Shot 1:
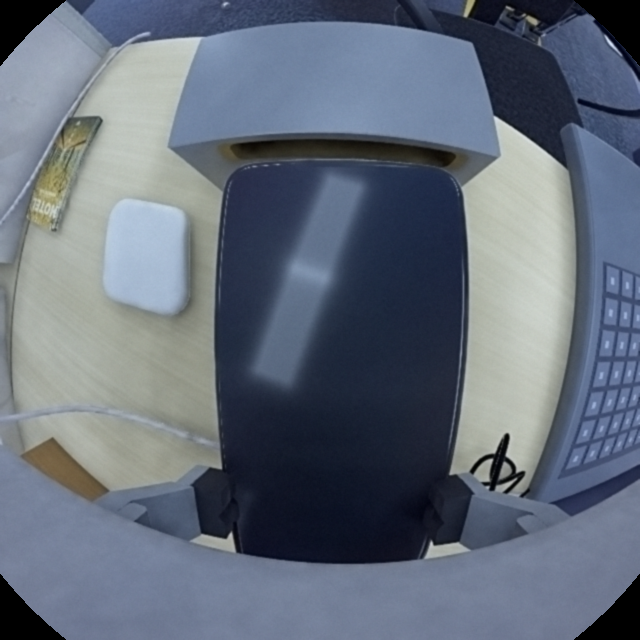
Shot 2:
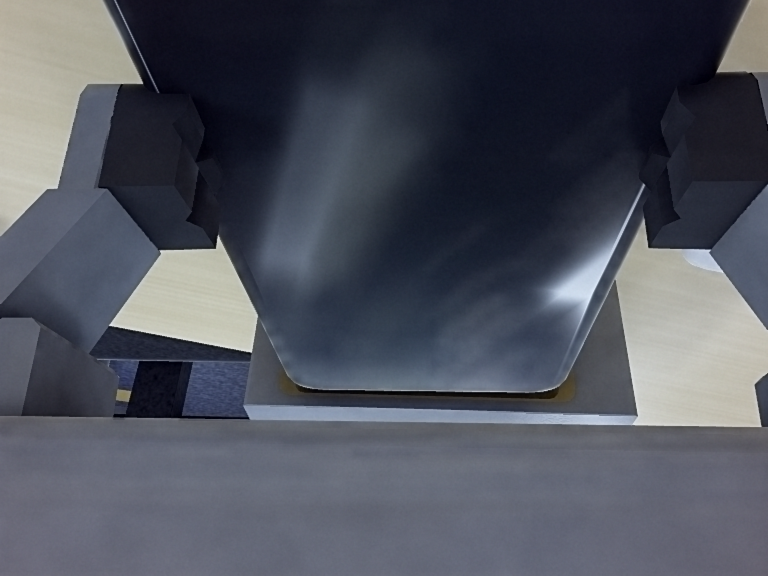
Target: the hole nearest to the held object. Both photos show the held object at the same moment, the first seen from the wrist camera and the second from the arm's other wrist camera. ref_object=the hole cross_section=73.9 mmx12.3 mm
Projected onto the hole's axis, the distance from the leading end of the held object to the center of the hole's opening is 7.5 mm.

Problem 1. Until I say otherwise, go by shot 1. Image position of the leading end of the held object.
[343, 164]
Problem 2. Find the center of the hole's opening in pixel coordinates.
[343, 148]
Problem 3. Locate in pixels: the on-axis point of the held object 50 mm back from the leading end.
[342, 331]
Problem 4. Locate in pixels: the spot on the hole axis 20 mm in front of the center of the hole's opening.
[341, 205]
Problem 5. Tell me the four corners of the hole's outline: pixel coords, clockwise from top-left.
[226, 144], [459, 153], [446, 168], [238, 159]
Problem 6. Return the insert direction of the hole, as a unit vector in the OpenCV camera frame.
[0.04, -0.99, -0.10]
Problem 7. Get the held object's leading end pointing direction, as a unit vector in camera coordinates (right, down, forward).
[0.02, -1.00, -0.02]
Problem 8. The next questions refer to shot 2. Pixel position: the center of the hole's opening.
[425, 375]
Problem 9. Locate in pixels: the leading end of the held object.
[425, 375]
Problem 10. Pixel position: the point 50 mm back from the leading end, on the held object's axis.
[424, 288]
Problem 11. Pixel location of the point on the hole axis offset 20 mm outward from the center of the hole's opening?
[427, 342]
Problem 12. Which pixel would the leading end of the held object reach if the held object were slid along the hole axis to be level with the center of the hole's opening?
[425, 387]
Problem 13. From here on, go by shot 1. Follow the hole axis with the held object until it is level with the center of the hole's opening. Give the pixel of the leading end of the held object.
[344, 143]
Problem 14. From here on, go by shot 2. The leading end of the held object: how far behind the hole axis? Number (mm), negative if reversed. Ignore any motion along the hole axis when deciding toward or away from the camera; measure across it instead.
-4
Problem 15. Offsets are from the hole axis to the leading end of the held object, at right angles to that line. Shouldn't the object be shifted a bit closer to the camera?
No
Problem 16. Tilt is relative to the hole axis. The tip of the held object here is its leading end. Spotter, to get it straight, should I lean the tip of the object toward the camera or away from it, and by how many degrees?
Toward the camera, 5°
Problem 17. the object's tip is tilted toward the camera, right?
no
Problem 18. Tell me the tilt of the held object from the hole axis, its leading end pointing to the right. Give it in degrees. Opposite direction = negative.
1
